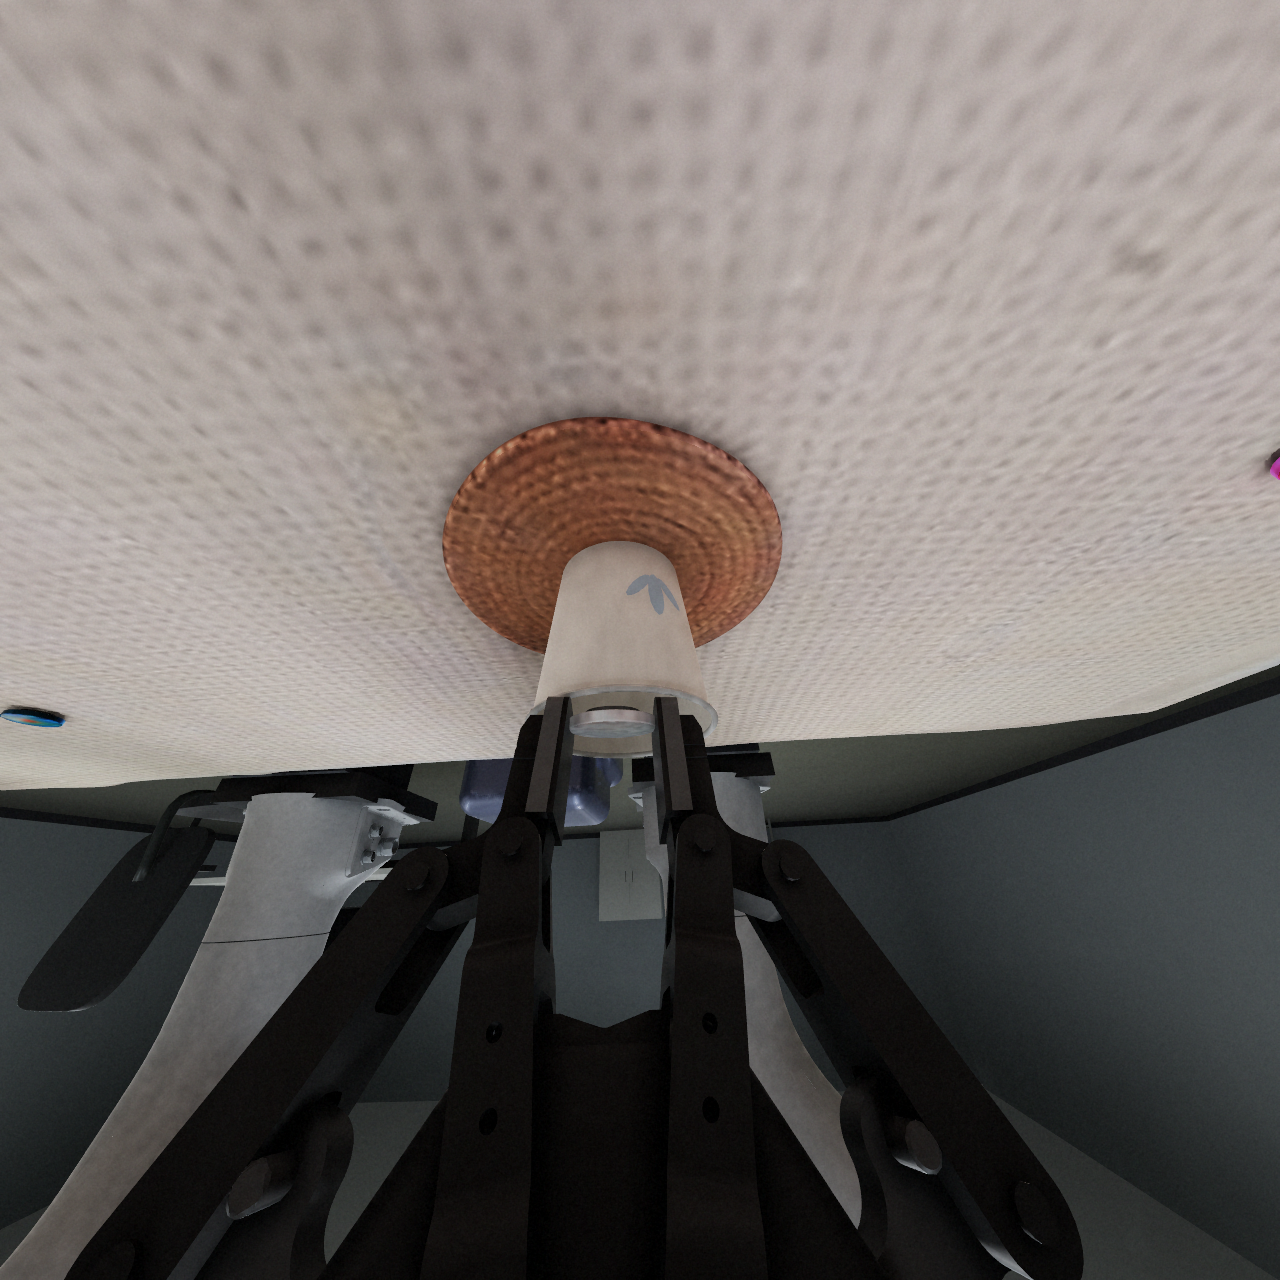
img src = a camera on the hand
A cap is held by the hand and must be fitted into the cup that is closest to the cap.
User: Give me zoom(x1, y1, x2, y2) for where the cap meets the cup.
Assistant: zoom(400, 500, 860, 960)
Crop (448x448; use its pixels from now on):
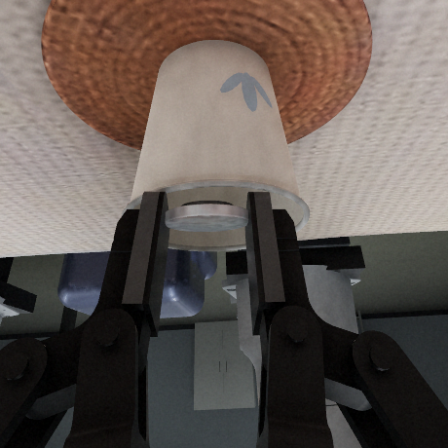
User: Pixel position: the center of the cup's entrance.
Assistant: [216, 225]
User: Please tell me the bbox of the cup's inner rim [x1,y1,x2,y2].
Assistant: [126, 187, 304, 250]
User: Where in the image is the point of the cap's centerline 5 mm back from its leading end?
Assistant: [207, 221]
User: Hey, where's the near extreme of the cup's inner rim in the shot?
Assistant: [217, 187]
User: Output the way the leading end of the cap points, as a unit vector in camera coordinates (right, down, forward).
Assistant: [-0.03, -0.92, 0.40]
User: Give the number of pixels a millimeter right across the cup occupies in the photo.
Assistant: 2.5
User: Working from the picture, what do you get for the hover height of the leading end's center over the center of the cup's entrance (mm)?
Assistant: 2.4 mm
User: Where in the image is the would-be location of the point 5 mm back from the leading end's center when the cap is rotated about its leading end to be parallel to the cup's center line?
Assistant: [207, 220]
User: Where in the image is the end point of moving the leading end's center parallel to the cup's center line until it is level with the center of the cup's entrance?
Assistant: [207, 200]
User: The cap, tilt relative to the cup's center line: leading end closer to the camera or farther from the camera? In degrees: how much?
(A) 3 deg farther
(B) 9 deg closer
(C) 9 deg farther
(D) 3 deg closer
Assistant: B
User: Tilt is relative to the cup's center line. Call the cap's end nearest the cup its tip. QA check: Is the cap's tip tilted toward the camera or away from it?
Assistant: The tip is tilted 9° toward the camera.
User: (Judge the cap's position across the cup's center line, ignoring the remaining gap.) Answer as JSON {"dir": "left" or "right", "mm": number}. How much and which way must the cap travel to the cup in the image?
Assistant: {"dir": "right", "mm": 3.4}
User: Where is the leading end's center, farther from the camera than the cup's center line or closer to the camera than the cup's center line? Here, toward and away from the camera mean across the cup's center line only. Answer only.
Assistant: Closer
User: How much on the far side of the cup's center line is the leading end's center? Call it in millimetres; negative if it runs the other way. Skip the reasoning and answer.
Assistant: -24.7
